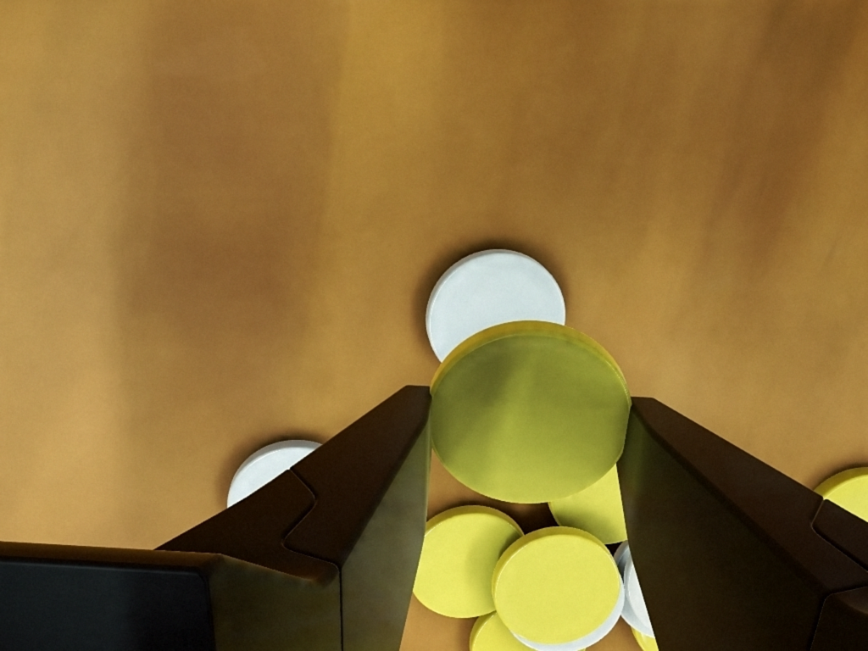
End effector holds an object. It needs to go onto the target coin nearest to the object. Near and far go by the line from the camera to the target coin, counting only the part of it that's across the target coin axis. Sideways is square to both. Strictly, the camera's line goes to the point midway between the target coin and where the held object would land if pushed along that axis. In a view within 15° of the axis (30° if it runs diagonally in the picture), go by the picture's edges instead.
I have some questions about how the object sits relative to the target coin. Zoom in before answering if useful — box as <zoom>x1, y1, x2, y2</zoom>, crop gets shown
<zoom>200, 151, 700, 651</zoom>
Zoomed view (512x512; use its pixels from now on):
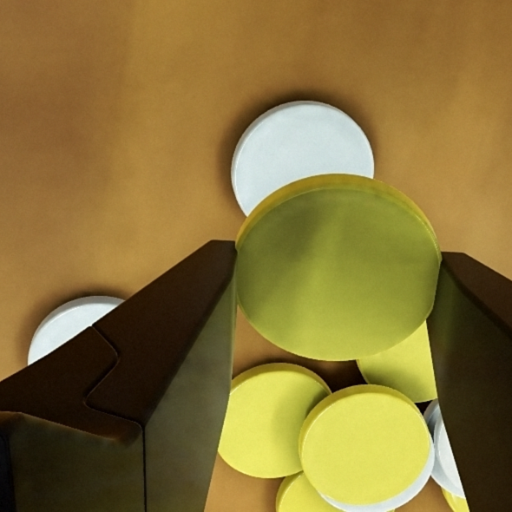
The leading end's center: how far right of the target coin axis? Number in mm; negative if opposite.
-3.2
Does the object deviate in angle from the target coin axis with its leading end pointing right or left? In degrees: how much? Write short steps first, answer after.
Leading end at [334, 264]
10 mm back along its center line: [338, 306]
If it were straight, that would be at [353, 298]
The difference has a component of 17.5 px left
At about 7.9 px/mm, that's 17.5 / 7.9 = 2.2 mm
Its tail end leans asin(2.2 / 10) = 13° that way, so its leading end points right
Answer: Right, 13°
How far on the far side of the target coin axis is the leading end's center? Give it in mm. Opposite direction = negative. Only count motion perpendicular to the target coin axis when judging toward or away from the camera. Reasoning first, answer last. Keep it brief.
Leading end at [334, 264], target coin at [304, 174]
Gap along the axis ≈ 45.9 mm
Pushed straight on, it lands at [278, 162]
Its miss has a component of 23.6 px toward the camera
Scale that way ≈ 4.76 px/mm
Offset = 23.6 / 4.76 = 5.0 mm
Answer: -5.0
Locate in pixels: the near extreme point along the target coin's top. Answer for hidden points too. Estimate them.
[269, 114]
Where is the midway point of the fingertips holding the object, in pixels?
[326, 281]
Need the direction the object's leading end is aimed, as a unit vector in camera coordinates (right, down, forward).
[0.06, -0.44, 0.90]
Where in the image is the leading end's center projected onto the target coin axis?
[370, 279]
